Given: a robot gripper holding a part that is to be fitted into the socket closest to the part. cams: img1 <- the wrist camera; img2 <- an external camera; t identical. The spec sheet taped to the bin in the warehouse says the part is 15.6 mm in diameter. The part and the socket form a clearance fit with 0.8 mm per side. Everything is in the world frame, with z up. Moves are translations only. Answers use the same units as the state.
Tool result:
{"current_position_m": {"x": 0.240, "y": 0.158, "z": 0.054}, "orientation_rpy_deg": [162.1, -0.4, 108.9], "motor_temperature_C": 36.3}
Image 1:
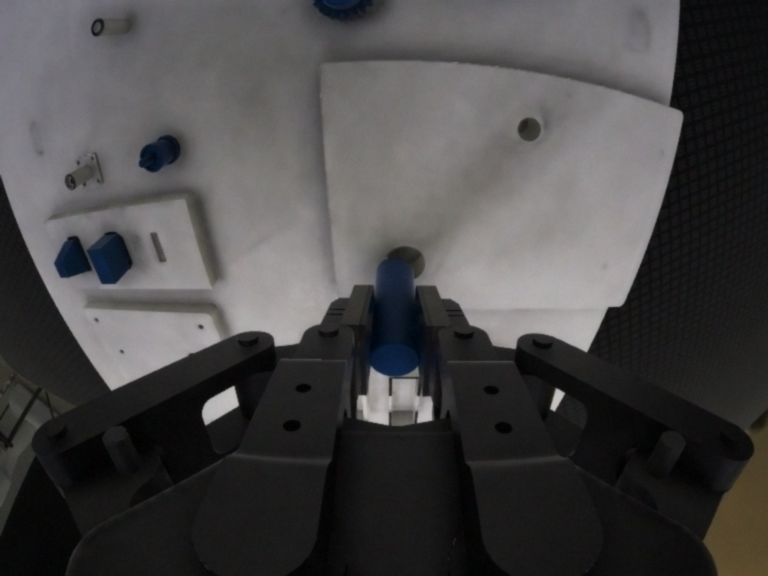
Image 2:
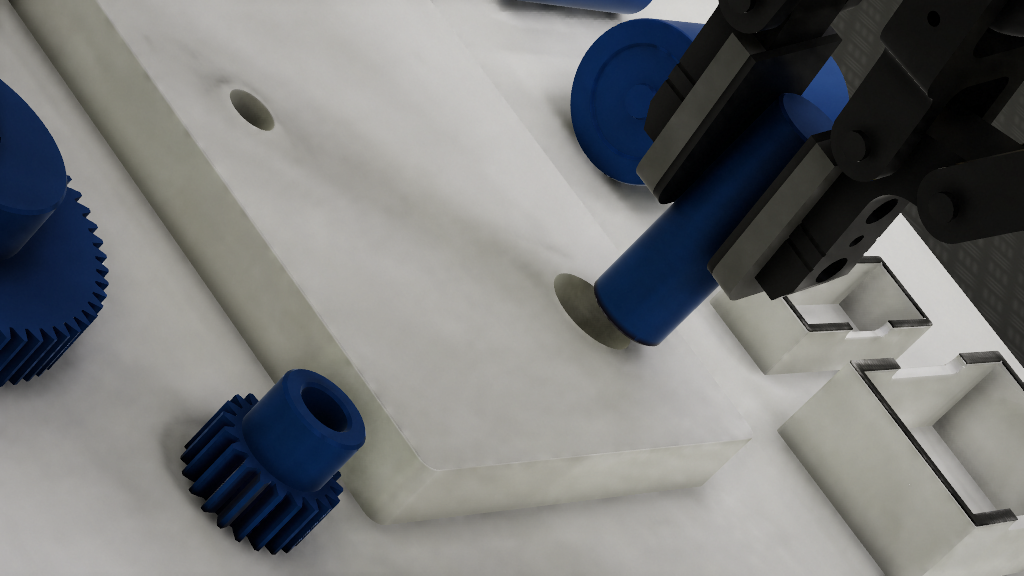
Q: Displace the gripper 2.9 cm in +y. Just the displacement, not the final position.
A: {"x": 0.000, "y": 0.029, "z": 0.000}

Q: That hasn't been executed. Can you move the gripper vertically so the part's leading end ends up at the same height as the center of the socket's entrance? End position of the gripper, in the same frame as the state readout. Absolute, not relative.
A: {"x": 0.240, "y": 0.158, "z": 0.050}
